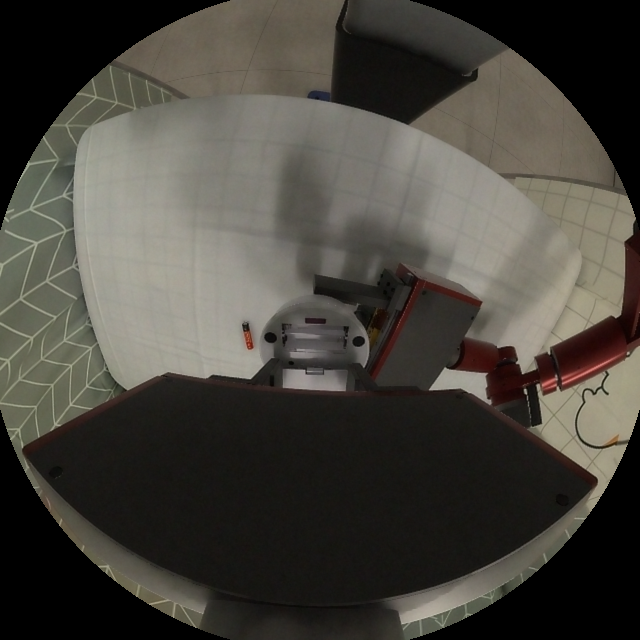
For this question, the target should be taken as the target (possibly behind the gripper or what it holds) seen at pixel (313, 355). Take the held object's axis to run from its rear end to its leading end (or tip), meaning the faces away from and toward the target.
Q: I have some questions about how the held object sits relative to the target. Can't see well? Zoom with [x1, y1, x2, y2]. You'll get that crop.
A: [240, 230, 420, 410]
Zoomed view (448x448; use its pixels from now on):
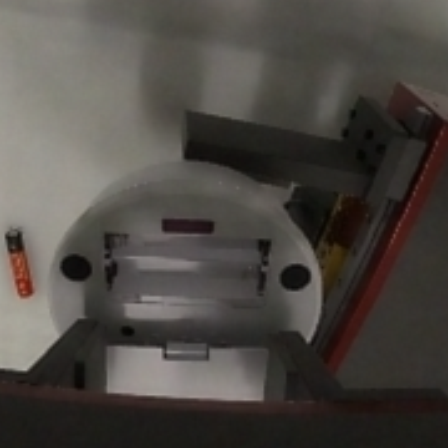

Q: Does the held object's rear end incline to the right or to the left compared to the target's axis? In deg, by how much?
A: Left, 1°
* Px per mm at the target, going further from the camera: 2.5

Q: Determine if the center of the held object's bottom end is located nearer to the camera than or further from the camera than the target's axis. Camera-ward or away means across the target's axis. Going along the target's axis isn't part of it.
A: Further
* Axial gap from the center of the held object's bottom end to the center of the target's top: 5 mm
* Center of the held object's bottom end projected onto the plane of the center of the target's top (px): (187, 335)
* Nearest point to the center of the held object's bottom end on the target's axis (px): (183, 322)
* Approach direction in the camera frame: [0.01, -0.51, 0.86]
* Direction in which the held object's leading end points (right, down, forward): [0.02, -0.31, 0.95]
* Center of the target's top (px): (183, 312)
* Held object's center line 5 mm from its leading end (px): (186, 353)
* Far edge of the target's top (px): (179, 404)

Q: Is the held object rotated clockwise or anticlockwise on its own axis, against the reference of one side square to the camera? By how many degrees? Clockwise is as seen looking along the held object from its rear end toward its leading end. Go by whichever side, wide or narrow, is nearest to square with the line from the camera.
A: Anticlockwise, 3°

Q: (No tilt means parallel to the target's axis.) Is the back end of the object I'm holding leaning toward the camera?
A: Yes.
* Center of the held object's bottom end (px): (186, 345)
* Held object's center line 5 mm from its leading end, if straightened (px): (186, 356)
